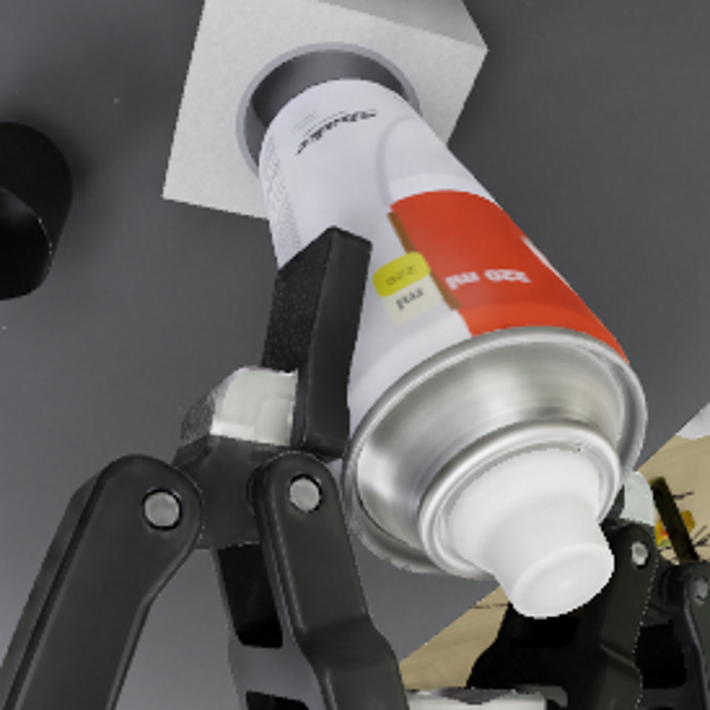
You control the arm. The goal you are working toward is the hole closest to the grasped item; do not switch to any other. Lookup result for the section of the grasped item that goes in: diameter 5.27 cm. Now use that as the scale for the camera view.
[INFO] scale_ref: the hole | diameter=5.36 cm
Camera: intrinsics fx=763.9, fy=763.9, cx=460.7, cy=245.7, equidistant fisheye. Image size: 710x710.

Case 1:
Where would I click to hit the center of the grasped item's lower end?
[343, 158]
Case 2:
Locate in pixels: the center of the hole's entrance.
[329, 128]
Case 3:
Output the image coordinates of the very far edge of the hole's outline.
[335, 198]
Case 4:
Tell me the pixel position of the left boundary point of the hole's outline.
[244, 136]
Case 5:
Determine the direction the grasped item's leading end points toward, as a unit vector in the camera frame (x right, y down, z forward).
[-0.31, -0.44, 0.84]
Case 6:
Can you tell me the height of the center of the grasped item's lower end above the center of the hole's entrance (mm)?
7 mm
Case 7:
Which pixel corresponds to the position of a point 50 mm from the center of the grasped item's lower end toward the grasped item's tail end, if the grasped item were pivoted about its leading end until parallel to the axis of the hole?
[353, 259]
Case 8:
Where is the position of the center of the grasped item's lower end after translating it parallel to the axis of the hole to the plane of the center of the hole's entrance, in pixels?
[341, 146]
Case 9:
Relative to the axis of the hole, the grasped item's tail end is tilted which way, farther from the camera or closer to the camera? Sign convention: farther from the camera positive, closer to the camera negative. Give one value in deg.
-11
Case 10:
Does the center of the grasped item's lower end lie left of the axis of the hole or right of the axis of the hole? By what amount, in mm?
Right, 4 mm
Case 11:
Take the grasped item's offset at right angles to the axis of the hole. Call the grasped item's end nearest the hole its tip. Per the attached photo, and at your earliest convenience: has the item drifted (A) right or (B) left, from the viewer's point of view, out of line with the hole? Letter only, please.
A
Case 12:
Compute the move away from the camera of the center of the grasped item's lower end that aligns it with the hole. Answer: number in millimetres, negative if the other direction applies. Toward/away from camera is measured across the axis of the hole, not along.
-7
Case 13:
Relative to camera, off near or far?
Far
